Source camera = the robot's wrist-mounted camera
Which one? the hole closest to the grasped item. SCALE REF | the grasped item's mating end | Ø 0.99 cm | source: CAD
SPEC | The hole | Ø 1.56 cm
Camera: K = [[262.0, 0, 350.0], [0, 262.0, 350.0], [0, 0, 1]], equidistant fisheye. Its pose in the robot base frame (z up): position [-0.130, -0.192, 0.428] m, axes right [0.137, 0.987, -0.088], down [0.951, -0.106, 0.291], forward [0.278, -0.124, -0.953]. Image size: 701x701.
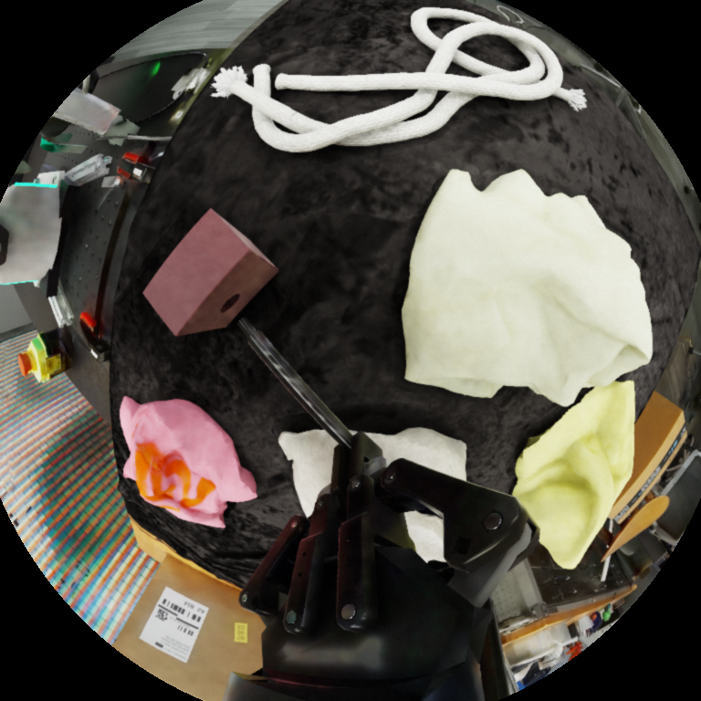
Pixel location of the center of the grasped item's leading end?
[241, 320]
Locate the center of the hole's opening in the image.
[230, 303]
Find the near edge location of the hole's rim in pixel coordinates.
[227, 300]
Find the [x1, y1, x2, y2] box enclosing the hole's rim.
[220, 293, 239, 312]
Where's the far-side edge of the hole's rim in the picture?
[232, 306]
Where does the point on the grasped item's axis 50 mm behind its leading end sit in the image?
[297, 386]
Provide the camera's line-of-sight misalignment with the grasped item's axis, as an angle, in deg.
71 degrees
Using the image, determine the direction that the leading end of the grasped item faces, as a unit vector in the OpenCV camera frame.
[-0.66, -0.75, -0.03]
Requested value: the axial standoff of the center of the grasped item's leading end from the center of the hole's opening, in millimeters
13.1 mm
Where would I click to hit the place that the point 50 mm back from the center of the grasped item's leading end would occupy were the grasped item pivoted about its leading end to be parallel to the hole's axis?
[301, 382]
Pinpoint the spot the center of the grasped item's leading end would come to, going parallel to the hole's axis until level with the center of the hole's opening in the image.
[227, 305]
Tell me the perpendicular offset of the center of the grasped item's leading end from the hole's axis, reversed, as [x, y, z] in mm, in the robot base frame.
[-0.5, 0.8, -2.4]
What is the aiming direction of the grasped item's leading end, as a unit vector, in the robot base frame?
[-0.81, -0.57, -0.13]
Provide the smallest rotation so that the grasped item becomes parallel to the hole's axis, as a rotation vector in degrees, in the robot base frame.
[-4, 6, 1]
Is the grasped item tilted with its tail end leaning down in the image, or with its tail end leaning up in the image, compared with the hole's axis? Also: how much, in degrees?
Down, 4 degrees
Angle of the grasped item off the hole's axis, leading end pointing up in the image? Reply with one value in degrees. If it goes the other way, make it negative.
+4
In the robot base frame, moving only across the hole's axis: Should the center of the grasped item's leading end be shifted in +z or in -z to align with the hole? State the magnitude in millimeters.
-z, 2.4 mm
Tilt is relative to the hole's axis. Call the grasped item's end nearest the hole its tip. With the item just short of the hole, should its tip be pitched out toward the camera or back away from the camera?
Out toward the camera
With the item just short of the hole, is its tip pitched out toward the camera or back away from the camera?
Back away from the camera
